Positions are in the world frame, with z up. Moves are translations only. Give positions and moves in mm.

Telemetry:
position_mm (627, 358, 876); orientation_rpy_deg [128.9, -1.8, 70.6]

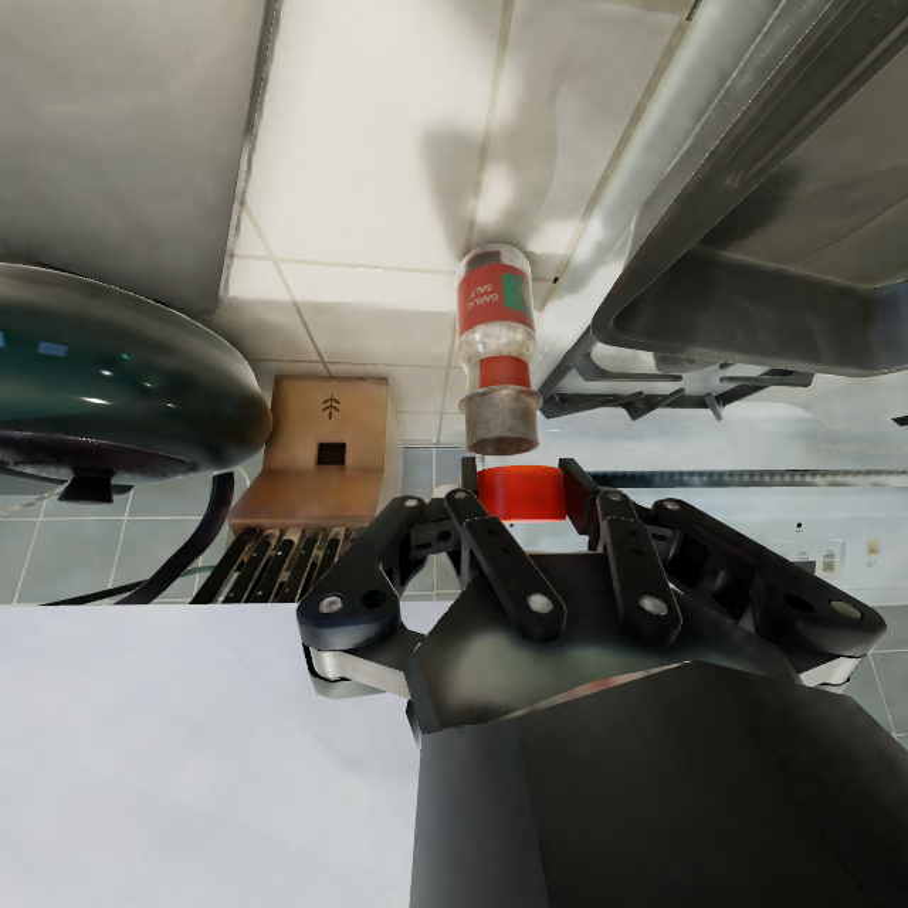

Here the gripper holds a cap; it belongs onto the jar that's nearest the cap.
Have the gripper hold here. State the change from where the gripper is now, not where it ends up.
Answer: (0, 0, 0)
